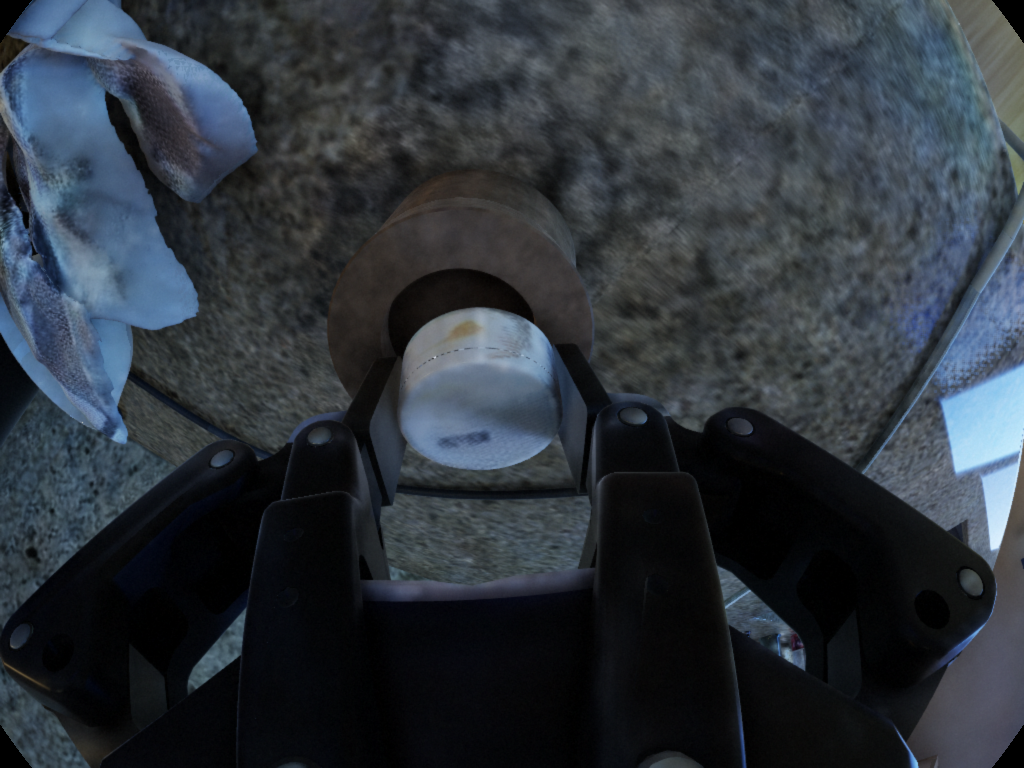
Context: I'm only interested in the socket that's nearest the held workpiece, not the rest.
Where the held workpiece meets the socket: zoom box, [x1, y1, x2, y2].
[330, 210, 660, 540]
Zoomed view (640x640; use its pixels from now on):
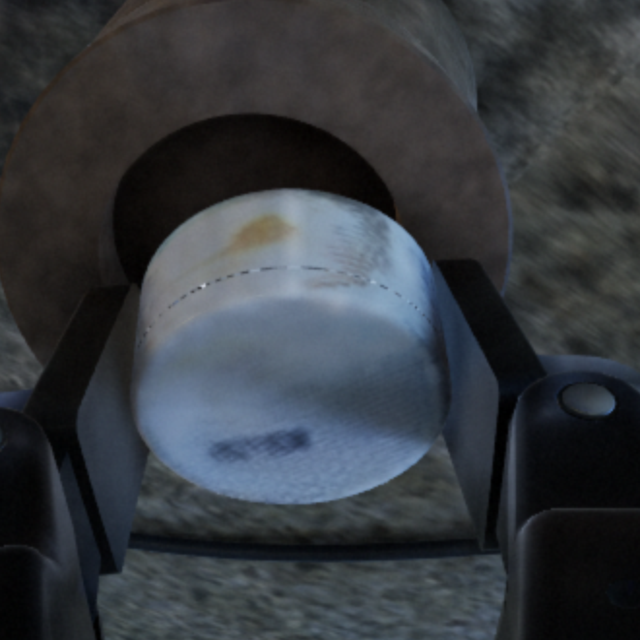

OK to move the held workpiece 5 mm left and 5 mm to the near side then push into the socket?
Not yet. Swing the held workpiece's back end 13° to the near side, pivoting on its leading end. Then make that move, and slide it straight in.

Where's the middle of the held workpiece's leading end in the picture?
[288, 311]

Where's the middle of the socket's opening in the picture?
[251, 263]

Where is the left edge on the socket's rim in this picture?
[98, 260]

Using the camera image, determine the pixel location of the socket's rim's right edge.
[405, 268]

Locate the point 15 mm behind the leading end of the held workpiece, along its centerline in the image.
[291, 392]

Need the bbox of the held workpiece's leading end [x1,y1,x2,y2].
[140, 187, 436, 408]

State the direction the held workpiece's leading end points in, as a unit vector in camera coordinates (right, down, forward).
[-0.07, -0.70, 0.71]

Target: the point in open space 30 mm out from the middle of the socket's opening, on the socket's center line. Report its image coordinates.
[242, 385]

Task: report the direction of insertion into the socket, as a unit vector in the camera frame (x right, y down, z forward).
[-0.08, -0.52, 0.85]

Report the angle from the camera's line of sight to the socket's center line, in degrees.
26°

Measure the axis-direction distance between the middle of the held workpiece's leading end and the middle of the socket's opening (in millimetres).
5 mm

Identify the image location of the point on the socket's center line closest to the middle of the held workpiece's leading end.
[249, 279]

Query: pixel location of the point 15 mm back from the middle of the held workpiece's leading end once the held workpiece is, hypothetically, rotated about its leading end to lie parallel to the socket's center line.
[289, 371]
